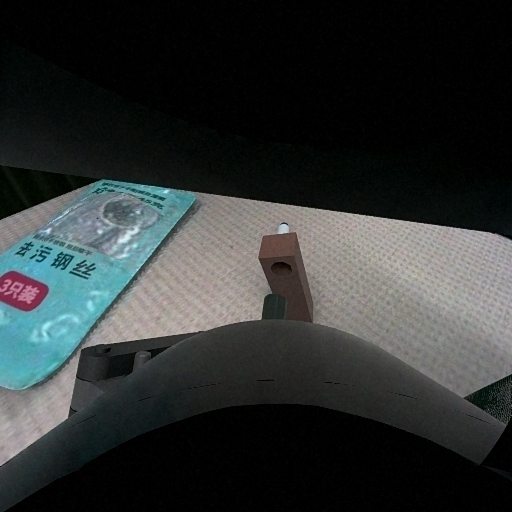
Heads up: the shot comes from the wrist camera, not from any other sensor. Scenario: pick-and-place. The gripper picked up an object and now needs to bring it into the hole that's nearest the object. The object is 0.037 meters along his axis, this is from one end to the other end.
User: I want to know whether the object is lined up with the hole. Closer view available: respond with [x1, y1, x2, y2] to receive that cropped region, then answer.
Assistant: [250, 240, 360, 350]
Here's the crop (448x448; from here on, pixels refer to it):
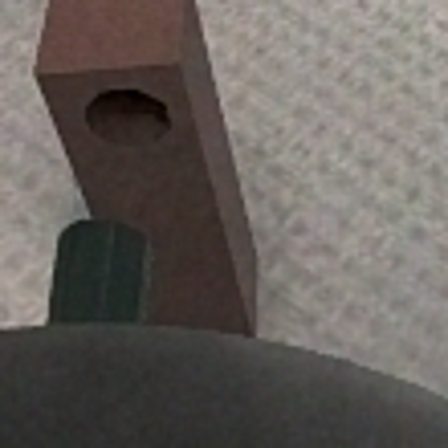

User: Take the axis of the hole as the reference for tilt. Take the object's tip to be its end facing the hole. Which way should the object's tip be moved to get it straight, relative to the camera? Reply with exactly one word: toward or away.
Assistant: away

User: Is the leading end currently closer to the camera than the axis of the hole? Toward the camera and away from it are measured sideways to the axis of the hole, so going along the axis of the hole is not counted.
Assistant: yes

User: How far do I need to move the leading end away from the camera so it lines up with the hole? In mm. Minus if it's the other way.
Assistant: 3.7

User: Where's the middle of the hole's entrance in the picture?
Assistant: [127, 118]

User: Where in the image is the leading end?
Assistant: [105, 240]

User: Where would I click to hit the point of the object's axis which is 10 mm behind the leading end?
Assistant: [98, 294]

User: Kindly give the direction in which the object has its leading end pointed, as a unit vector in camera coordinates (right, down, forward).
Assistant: [0.16, -0.79, 0.60]

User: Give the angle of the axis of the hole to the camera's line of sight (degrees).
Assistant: 48.9°

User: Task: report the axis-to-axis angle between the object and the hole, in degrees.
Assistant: 6.4°
